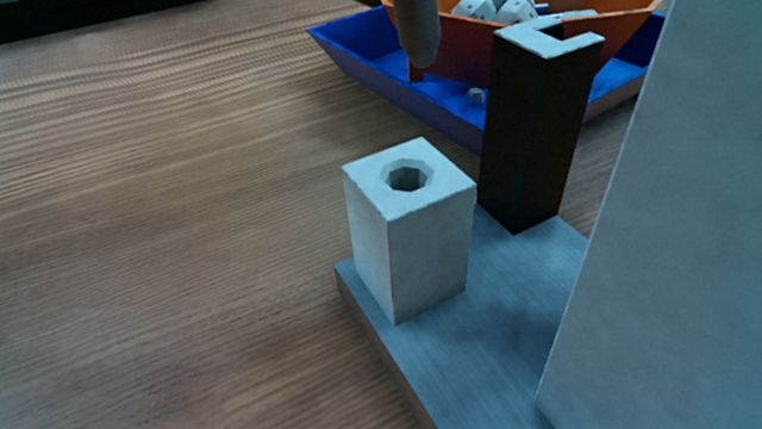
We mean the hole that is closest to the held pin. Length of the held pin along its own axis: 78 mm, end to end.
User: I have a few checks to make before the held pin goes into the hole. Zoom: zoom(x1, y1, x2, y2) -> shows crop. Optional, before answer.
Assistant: zoom(260, 0, 550, 290)
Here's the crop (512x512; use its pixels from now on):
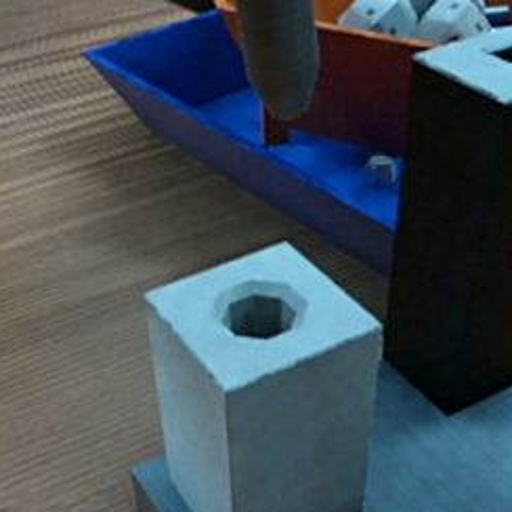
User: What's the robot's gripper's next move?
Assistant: Swing the held pin's upper end 8 degrees right, pivoting on its lower end. Shift the held pin 4.1 mm left and 0.7 mm away from the camera. Then push it straight in.
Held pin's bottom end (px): (289, 112)
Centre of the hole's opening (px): (258, 308)
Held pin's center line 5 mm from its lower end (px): (283, 69)
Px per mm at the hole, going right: 7.3
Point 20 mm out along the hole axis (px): (255, 176)
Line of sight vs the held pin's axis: 66 degrees
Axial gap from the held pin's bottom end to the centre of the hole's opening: 28.2 mm
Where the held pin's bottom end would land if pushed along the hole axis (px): (288, 311)
